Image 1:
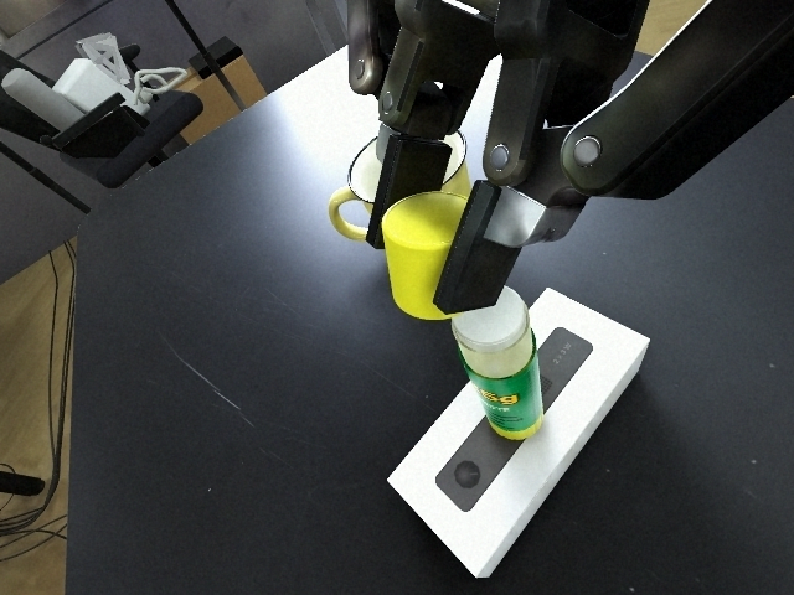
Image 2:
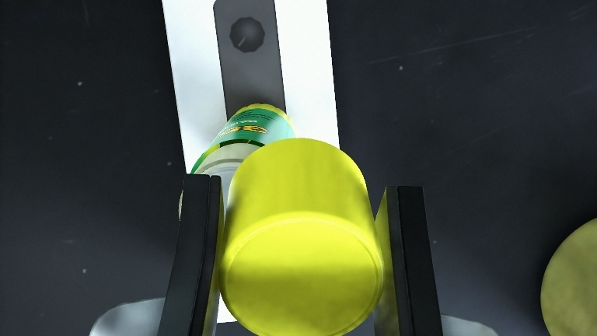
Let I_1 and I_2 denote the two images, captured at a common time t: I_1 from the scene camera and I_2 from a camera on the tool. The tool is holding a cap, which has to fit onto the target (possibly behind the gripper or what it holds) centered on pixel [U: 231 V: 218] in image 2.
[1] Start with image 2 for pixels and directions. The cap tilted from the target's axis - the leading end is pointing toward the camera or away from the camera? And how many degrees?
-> 15.3° toward
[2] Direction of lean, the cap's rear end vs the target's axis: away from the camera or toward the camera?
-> Away
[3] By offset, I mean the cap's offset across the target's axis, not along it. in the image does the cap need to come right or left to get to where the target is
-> left
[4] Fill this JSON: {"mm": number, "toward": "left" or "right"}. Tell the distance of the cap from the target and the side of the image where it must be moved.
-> {"mm": 13.8, "toward": "left"}
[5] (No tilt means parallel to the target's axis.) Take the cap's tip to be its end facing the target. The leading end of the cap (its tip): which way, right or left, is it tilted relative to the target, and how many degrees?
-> Left, 5.0°
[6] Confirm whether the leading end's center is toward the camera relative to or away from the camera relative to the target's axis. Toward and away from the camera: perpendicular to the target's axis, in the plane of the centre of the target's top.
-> Toward
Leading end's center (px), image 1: [436, 287]
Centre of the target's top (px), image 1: [487, 312]
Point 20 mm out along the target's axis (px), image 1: [478, 278]
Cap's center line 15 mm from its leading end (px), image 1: [433, 253]
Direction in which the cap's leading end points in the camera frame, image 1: [0.12, 0.71, 0.69]
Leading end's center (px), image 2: [297, 199]
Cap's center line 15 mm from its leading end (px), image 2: [299, 239]
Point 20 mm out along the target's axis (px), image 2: [221, 247]
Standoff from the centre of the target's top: 9.0 mm
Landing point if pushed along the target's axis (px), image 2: [298, 189]
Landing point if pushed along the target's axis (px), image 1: [442, 301]
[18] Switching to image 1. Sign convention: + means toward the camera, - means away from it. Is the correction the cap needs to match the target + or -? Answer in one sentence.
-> The correction is +.
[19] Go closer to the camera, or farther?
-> Closer.
